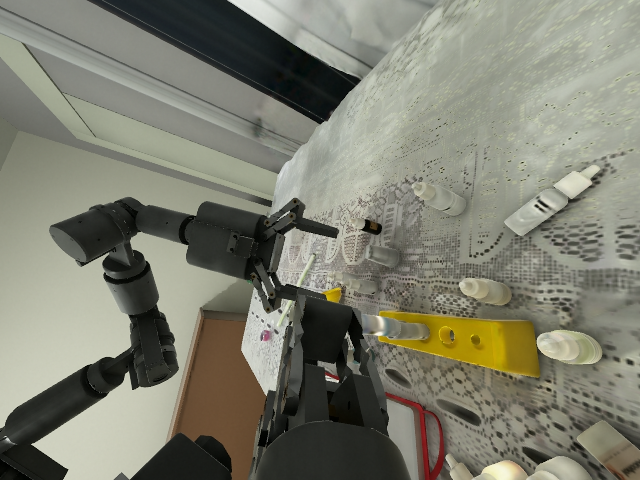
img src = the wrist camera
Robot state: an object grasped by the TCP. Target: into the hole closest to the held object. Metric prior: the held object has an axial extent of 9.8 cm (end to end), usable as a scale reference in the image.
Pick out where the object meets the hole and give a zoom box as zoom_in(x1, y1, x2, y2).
zoom_in(350, 260, 480, 390)
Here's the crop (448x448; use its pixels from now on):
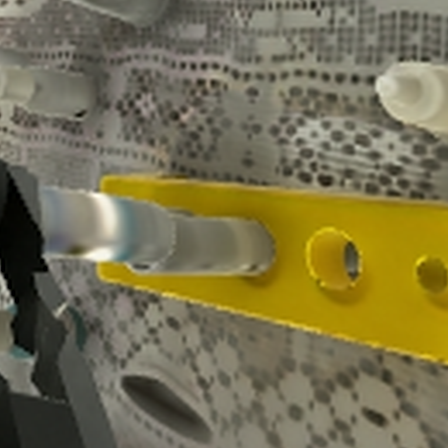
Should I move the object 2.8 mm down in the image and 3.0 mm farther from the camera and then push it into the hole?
Not yet. That move goes the wrong way. Swing the object's back end 9 degrees closer to the camera, pivoting on its leading end. Move the object 2.8 mm down in the image and 3.0 mm closer to the camera. Then guide it straight in.
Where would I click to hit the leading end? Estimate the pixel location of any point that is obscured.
(162, 234)
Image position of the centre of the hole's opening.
(332, 259)
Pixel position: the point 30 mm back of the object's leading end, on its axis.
(62, 222)
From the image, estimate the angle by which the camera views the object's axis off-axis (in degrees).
52 degrees
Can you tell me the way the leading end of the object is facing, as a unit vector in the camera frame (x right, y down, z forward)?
[0.93, 0.21, 0.31]
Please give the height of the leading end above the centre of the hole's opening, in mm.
66.2 mm
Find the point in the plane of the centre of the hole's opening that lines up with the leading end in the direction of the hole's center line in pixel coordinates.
(322, 248)
